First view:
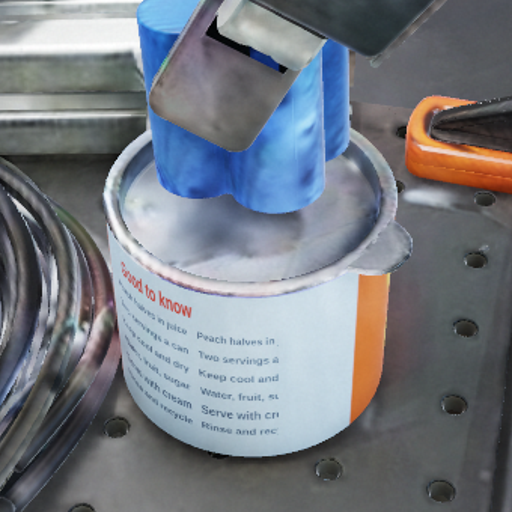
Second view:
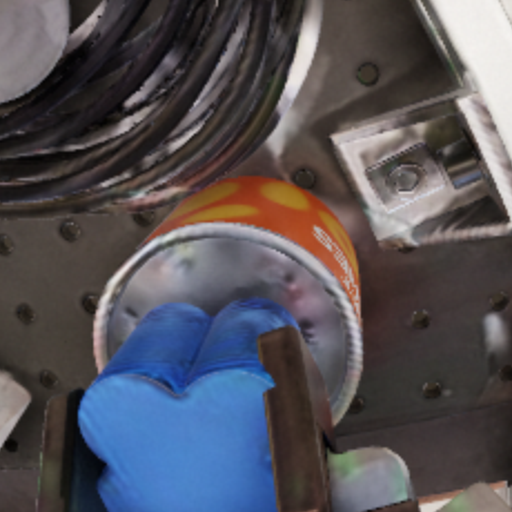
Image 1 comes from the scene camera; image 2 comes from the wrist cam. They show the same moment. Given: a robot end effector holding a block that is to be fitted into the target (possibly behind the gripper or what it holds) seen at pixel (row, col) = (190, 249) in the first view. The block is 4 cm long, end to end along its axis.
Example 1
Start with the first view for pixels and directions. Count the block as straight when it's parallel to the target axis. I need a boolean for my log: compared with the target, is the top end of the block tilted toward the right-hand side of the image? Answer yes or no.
no

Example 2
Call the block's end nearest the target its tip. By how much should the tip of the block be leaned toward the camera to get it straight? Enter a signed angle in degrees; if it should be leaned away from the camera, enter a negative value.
-3.2°

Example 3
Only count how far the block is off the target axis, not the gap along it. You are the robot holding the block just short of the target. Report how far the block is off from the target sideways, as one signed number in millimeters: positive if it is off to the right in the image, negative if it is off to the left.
+1 mm

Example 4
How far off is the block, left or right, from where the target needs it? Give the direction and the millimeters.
1 mm right
